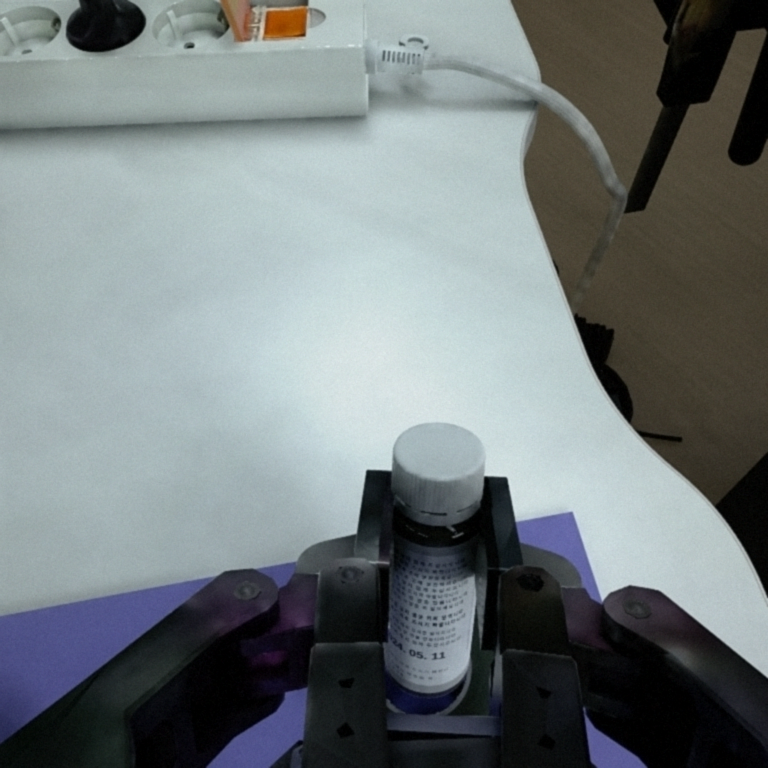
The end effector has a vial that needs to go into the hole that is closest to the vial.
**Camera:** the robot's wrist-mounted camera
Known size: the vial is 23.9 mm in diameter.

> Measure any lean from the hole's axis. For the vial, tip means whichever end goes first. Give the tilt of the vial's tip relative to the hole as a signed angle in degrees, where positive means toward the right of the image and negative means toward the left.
-3°
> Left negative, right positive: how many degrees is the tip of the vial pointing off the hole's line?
-3°
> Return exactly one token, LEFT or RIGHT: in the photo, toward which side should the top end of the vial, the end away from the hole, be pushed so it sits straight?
LEFT
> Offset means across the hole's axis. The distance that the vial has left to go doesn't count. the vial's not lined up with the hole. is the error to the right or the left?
to the right
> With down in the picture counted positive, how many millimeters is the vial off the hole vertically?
1 mm
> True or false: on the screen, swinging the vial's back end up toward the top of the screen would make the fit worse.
True
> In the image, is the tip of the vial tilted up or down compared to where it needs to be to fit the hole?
down
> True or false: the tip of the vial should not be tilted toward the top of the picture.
False
